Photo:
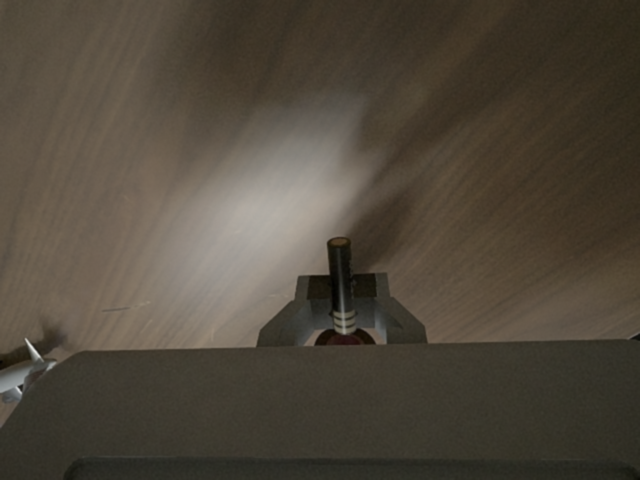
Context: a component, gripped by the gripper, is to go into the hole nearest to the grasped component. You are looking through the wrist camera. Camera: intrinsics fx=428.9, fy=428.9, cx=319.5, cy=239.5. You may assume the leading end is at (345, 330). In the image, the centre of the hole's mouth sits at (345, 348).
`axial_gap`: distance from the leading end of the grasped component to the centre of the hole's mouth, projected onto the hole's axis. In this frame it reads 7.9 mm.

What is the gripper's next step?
Tilt the component's tail end 7° right and 9° closer to the camera, pivoting on its leading end. Shift the component 3.5 mm closer to the camera. Then guide it straight in.

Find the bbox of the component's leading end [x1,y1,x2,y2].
[334, 323, 357, 337]

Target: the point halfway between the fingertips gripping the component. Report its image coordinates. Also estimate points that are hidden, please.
(343, 283)

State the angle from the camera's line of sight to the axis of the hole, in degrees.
41

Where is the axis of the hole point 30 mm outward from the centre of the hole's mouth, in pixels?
(349, 299)

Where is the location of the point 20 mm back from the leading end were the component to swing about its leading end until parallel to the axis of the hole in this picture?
(348, 297)

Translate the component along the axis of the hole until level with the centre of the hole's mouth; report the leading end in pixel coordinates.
(345, 342)
